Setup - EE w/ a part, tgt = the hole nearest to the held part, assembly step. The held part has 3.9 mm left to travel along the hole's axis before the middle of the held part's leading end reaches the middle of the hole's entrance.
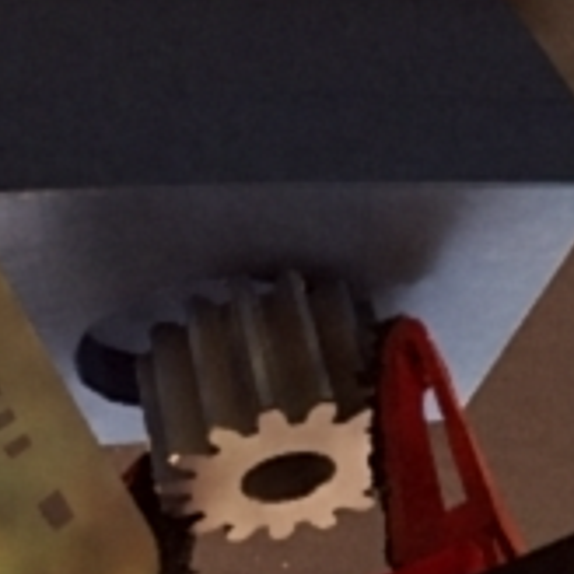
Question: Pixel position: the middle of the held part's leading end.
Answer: (259, 351)

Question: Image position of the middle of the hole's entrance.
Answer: (200, 350)

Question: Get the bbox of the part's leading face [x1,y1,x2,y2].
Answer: [135, 269, 380, 420]

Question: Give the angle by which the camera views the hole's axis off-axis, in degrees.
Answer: 60.4°

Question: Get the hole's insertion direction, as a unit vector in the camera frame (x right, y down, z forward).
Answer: [-0.18, -0.89, 0.41]

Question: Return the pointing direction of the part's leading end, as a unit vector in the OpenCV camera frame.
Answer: [-0.20, -0.84, 0.51]

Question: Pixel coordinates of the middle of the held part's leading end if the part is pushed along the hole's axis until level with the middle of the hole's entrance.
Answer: (255, 331)

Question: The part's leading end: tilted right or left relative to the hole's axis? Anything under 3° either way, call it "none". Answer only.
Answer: none

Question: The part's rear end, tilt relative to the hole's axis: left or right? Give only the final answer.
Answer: right

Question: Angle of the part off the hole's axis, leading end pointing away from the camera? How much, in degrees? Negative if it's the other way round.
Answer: 6.3
